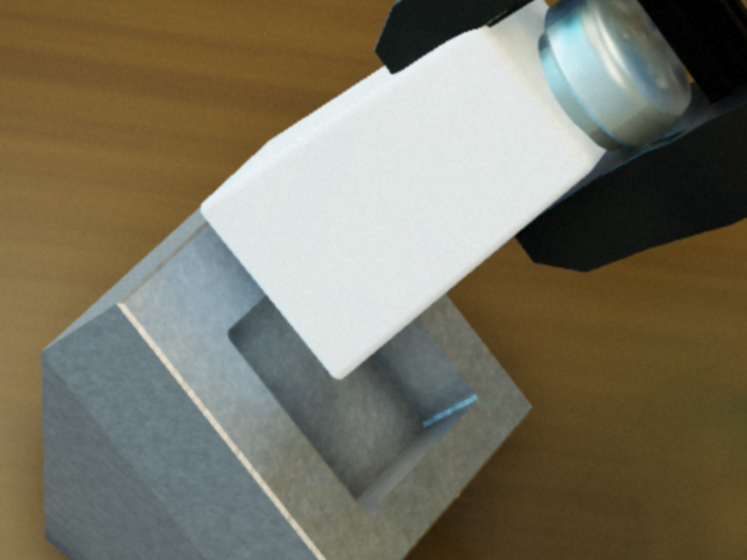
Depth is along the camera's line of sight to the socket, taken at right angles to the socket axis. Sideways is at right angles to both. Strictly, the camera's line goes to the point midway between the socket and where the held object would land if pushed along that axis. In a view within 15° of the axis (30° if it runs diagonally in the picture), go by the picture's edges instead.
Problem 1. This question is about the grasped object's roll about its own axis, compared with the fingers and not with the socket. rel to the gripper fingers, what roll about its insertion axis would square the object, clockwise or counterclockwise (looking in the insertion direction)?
counterclockwise

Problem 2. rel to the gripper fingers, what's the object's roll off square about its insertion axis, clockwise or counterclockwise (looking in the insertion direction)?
clockwise

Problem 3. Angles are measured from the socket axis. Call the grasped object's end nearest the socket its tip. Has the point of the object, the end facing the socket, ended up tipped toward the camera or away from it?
Toward the camera

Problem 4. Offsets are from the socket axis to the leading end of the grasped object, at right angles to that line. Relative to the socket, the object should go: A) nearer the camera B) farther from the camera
B

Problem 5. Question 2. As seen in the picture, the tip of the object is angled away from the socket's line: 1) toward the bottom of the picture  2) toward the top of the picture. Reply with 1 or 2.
1

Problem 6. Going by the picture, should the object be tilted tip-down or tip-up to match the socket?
tip-up

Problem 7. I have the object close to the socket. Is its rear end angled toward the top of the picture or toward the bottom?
Top

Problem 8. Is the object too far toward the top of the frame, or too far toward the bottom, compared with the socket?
Too far toward the top

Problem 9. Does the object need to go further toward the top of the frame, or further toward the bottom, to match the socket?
Further toward the bottom
